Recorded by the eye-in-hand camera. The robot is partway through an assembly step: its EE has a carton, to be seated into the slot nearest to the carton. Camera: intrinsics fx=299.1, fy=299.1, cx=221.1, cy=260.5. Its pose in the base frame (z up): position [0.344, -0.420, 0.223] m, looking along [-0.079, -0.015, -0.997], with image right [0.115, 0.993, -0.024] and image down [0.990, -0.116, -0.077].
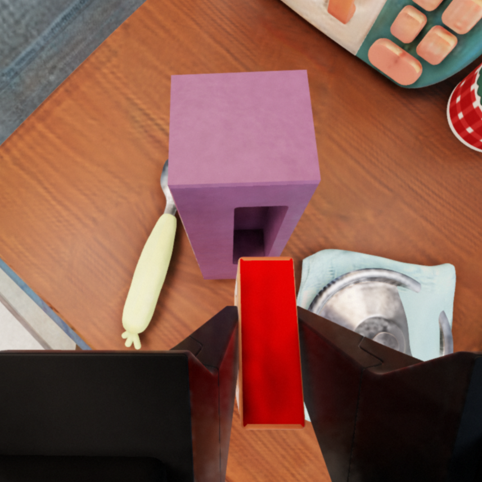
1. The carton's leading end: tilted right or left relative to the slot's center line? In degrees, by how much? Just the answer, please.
1° right
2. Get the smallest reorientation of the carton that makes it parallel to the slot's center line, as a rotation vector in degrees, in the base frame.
[0, 1, 1]
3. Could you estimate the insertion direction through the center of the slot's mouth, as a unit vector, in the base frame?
[-0.98, 0.09, -0.20]
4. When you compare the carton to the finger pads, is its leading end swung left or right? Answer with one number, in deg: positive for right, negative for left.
0
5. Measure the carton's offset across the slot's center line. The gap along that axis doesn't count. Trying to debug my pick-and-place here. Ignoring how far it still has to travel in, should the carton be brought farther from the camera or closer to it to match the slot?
Farther
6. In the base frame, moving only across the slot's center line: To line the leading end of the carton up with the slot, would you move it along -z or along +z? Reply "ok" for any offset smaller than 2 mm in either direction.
-z
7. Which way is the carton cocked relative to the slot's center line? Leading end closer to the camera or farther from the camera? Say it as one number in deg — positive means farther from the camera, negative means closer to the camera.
+1
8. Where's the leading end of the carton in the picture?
(255, 281)
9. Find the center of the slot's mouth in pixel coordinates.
(253, 242)
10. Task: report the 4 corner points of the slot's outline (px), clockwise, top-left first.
(234, 207), (289, 205), (265, 263), (232, 264)
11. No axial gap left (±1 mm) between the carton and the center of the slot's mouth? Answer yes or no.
No
